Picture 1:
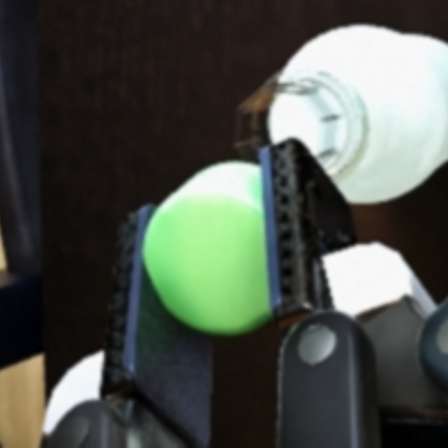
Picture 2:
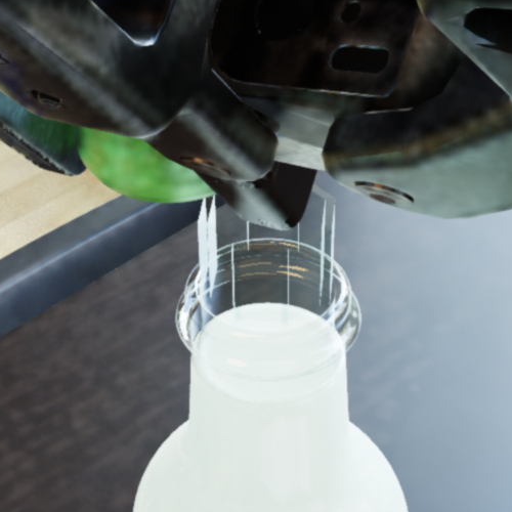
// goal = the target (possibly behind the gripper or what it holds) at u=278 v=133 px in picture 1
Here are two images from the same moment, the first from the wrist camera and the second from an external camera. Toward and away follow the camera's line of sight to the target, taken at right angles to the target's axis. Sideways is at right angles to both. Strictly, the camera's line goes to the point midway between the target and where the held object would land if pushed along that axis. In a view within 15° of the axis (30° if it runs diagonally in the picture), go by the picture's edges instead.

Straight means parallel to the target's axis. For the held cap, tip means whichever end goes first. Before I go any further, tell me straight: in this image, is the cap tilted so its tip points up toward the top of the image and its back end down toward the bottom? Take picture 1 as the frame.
Yes
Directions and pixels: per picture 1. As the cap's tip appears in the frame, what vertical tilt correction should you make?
Tip tilted down
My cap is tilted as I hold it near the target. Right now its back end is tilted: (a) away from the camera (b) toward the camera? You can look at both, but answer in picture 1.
b
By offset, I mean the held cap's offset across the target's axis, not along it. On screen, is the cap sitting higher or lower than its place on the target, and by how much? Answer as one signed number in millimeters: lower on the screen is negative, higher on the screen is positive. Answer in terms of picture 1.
-15 mm
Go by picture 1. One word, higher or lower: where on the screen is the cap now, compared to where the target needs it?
lower
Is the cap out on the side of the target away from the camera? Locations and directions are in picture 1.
Yes
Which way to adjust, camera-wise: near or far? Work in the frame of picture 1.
Near.
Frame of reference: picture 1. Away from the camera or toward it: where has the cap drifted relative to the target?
Away from it
